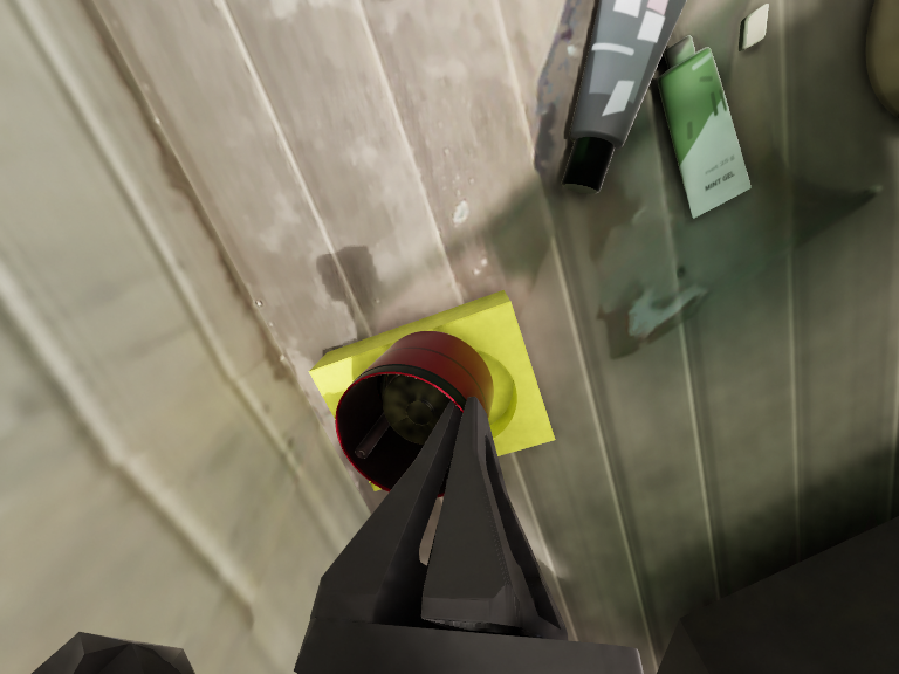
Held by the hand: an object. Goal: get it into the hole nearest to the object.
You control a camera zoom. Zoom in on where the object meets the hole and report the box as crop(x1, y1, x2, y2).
crop(280, 230, 600, 550)
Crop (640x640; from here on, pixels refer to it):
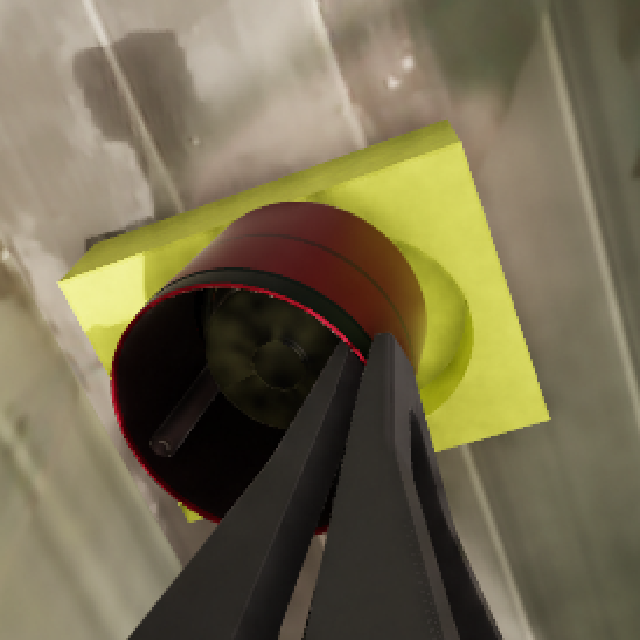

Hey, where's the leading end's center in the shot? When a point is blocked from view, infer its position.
(311, 309)

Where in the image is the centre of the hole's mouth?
(359, 340)

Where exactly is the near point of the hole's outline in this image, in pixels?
(368, 234)

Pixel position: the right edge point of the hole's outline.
(472, 347)

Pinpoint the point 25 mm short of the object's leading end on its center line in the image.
(283, 356)

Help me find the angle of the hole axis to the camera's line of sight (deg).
30°

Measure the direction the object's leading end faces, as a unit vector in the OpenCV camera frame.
[0.25, -0.34, 0.91]

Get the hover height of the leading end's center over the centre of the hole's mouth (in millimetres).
9.4 mm

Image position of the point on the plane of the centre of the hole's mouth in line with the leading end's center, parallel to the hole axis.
(313, 294)

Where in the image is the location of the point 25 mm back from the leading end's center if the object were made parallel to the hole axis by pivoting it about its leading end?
(305, 356)

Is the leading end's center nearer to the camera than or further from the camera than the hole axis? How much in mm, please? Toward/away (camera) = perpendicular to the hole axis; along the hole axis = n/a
nearer, 14.0 mm

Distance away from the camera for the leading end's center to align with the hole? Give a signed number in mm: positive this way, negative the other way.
14.0

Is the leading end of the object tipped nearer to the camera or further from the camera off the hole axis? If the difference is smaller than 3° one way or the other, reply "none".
none

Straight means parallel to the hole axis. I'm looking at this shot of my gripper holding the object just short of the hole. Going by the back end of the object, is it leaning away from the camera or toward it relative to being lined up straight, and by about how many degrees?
Away from the camera, 2°

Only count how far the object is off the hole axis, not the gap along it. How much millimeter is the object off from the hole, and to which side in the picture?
14.6 mm to the left

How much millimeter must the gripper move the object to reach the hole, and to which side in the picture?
14.6 mm to the right

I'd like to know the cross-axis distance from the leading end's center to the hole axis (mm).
20.3 mm
